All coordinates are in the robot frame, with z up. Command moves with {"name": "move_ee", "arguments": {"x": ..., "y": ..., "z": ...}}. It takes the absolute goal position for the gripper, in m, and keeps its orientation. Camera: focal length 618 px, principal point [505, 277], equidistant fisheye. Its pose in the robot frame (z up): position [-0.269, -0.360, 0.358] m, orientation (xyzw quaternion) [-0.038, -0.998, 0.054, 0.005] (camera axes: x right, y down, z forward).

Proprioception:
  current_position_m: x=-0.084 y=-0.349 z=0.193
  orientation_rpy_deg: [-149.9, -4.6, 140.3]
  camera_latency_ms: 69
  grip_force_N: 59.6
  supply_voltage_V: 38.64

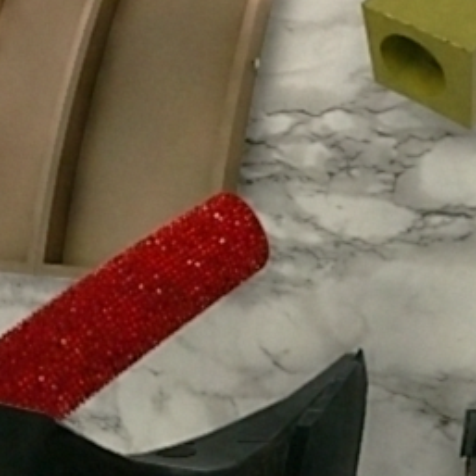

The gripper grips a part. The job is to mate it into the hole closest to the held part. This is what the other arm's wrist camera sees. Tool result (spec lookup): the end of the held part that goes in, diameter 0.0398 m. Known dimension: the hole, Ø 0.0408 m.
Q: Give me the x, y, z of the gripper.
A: x=-0.084 y=-0.349 z=0.193

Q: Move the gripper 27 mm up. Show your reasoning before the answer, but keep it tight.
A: Now at x=-0.084 y=-0.349 z=0.193
Move by x=0.000 y=0.000 z=0.027
x: -0.084 + 0.000 = -0.084
y: -0.349 + 0.000 = -0.349
z: 0.193 + 0.027 = 0.220
=> {"name": "move_ee", "arguments": {"x": -0.084, "y": -0.349, "z": 0.220}}
